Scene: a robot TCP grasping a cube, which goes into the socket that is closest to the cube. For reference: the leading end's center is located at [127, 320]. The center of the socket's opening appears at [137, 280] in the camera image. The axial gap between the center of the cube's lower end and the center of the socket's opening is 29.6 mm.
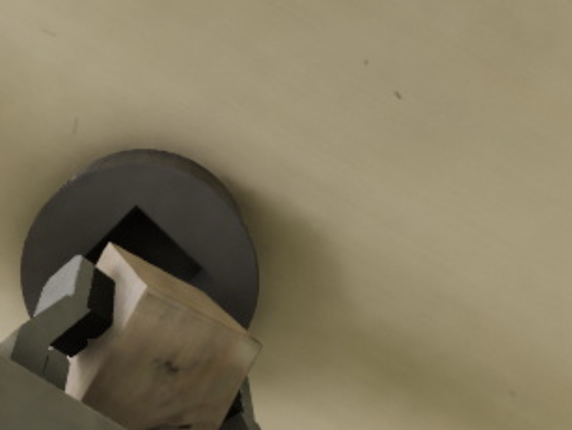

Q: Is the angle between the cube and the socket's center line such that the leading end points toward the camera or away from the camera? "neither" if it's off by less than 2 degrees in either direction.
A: away
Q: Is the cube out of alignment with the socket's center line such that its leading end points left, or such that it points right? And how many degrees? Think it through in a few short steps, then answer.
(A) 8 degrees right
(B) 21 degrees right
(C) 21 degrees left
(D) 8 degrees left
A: Leading end at [127, 320]
30 mm back along its center line: [156, 366]
If it were straight, that would be at [113, 376]
The difference has a component of 39.9 px right
At about 3.66 px/mm, that's 39.9 / 3.66 = 10.9 mm
Its rear end leans asin(10.9 / 30) = 21° that way, so its leading end points left
=> C
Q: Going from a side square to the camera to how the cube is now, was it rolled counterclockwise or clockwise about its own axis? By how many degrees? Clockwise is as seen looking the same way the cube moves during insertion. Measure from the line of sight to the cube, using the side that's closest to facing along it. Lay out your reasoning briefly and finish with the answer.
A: Across its leading end, its midline runs from [96, 375] to [157, 267]
Square to the camera, that would run from [75, 358] to [176, 284]
So it's rolled about 28° counterclockwise
=> counterclockwise, 28 degrees
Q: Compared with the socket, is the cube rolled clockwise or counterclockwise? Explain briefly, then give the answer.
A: Across its leading end, its midline runs from [96, 375] to [157, 267]
Matched to the socket, that would run from [86, 370] to [166, 273]
So it's rolled about 11° counterclockwise
=> counterclockwise
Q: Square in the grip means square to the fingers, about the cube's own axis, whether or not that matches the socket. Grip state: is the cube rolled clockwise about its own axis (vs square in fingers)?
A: no
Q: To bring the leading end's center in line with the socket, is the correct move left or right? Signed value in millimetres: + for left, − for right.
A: -0.2
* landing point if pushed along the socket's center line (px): [137, 282]
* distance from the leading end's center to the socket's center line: 0.8 mm
